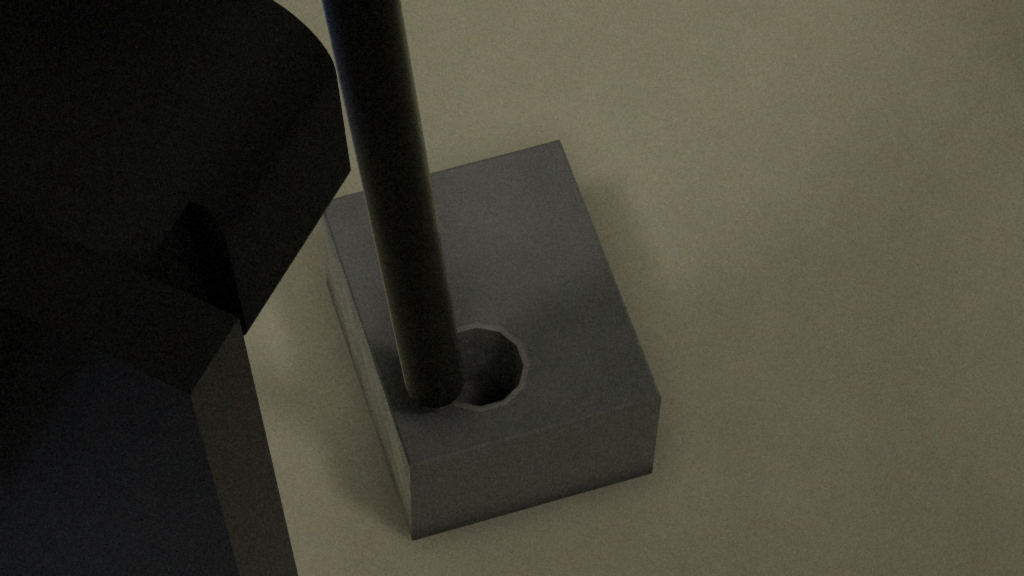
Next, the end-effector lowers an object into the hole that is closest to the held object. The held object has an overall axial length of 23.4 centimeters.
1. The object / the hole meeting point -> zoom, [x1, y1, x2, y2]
[260, 280, 530, 550]
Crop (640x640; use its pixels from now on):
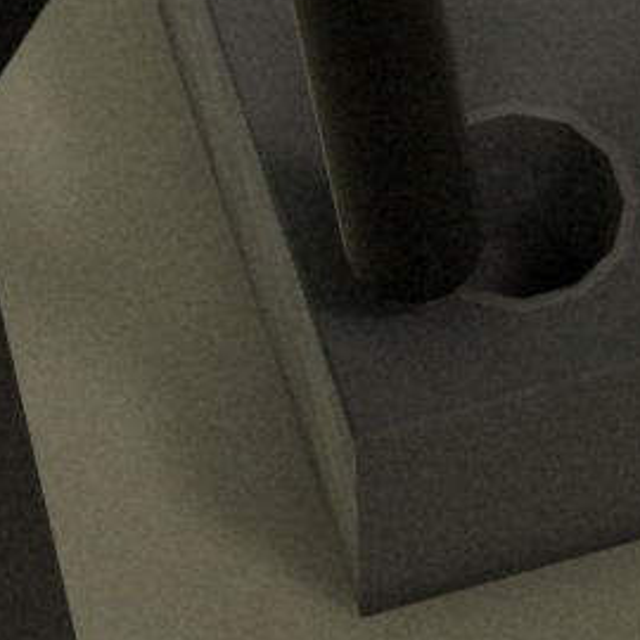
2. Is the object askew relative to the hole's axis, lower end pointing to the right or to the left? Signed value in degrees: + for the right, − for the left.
4
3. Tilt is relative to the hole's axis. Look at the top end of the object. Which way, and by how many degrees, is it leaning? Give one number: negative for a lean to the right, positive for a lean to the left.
+4°
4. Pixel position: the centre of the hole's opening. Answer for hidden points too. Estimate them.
[518, 205]
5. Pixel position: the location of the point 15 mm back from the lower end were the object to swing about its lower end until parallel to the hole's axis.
[412, 116]
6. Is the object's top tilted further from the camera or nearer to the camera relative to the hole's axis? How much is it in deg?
4 deg nearer
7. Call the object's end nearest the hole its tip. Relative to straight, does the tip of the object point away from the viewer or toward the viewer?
away
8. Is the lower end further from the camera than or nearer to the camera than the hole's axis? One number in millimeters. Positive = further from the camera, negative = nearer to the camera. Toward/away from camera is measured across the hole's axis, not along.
-5.6
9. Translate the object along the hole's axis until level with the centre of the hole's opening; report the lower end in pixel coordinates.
[415, 285]
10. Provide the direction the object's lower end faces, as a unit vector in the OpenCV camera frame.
[0.06, 0.44, 0.89]
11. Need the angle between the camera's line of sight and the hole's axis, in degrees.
29
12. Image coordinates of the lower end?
[414, 239]
